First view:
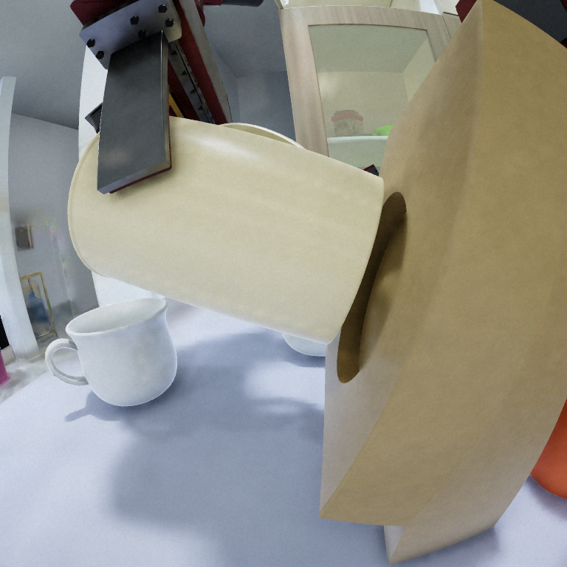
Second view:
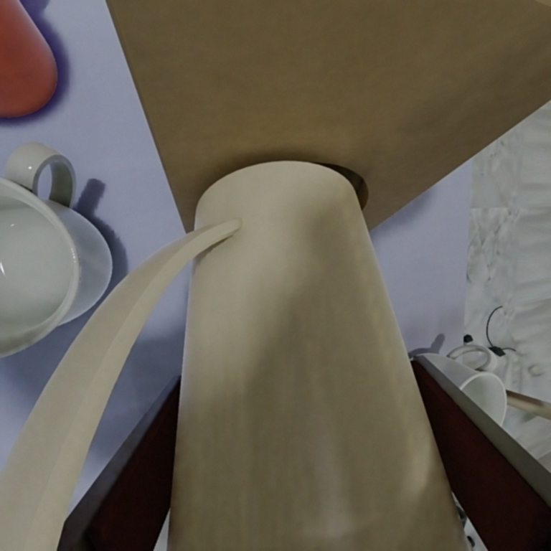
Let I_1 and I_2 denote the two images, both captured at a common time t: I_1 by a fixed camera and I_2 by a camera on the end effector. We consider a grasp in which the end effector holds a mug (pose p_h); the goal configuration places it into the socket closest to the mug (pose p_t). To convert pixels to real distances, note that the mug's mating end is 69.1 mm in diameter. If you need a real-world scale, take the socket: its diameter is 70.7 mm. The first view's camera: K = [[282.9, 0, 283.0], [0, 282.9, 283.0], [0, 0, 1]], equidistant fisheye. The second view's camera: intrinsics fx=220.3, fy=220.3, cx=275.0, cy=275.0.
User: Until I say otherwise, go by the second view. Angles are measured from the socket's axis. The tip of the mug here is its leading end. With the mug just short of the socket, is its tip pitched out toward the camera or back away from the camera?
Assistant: Back away from the camera
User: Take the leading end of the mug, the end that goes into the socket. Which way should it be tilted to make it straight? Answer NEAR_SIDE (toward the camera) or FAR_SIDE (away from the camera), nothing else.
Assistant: NEAR_SIDE
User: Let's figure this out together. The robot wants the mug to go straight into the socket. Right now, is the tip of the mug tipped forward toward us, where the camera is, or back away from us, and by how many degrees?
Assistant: Back away from us, 2 degrees.
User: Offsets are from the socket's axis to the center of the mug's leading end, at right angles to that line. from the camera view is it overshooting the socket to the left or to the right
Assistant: to the left
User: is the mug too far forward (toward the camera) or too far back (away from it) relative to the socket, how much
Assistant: too far forward, 9.6 mm
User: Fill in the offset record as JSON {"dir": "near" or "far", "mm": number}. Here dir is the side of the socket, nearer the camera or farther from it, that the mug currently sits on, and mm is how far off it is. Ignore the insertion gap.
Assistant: {"dir": "near", "mm": 9.6}
